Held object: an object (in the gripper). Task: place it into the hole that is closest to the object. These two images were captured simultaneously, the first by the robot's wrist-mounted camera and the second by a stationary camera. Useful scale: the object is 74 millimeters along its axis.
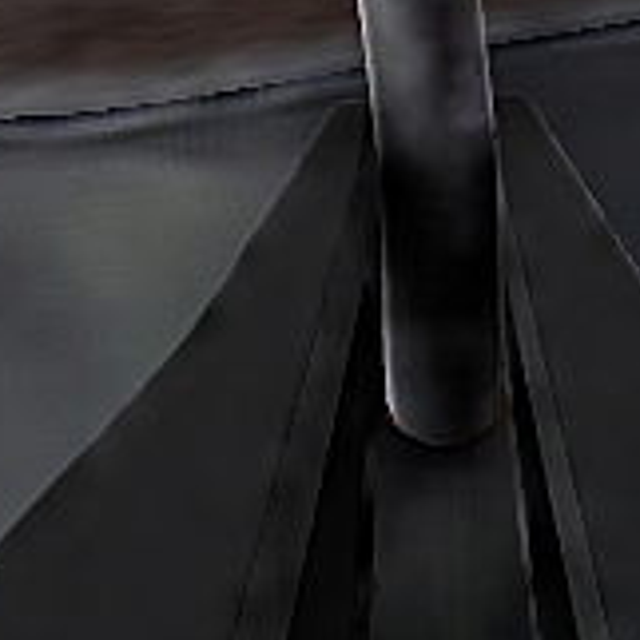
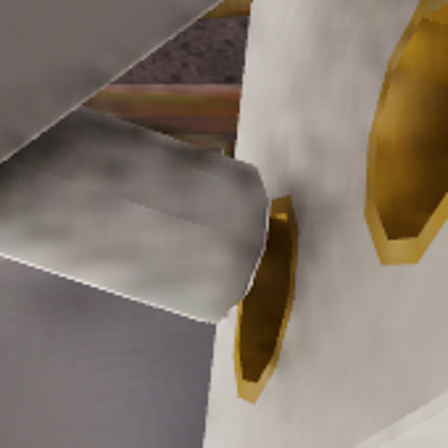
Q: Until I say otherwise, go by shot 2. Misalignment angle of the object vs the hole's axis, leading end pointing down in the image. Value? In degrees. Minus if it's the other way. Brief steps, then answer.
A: Leading end at x=235, y=246
10 mm back along its center line: x=99, y=202
If it were straight, that would be at x=91, y=216
The difference has a component of 14.6 px up in the image
At about 15.25 px/mm, that's 14.6 / 15.25 = 1.0 mm
Its back end leans asin(1.0 / 10) = 6° that way, so its leading end points down in the image
=> 6
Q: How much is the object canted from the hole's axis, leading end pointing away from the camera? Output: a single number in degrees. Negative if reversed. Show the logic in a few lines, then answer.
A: If it were straight, the object would be seen about 77° from end-on
It's seen about 68° from end-on
Its back end leans 77 - 68 = 9° toward the camera, so its leading end points away from the camera
=> 9
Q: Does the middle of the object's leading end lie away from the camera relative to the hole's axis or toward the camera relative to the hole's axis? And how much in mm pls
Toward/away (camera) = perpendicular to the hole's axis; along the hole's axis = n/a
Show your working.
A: Shot 2: leading end at x=235, y=246, hole at x=263, y=297
Shot 1: leading end at x=443, y=400, hole at x=438, y=395
Let g be the gap along the axis, d the offset away from shot 2's camera, and s the offset downward in shot 2
s ≈ -3.0 mm
In shot 2 it looks 2.6 mm out along the axis: 0.97 g + 0.25 d + 0.01 s = 2.6
In shot 1 it looks 0.5 mm across the axis (right is positive): 0.8 d - 0.6 s = 0.5
Solving: g = 3.1 mm, d = -1.6 mm
=> toward, 1.6 mm
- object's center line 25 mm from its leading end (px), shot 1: x=435, y=239
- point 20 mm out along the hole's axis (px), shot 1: x=447, y=250
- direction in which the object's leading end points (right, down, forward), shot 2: [0.89, 0.29, 0.35]
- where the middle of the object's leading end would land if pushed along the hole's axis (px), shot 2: x=278, y=255
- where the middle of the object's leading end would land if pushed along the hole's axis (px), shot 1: x=441, y=421
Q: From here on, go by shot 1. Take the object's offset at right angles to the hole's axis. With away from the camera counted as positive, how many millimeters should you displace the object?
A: 3.4 mm
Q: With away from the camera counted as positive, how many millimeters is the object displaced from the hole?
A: -3.4 mm
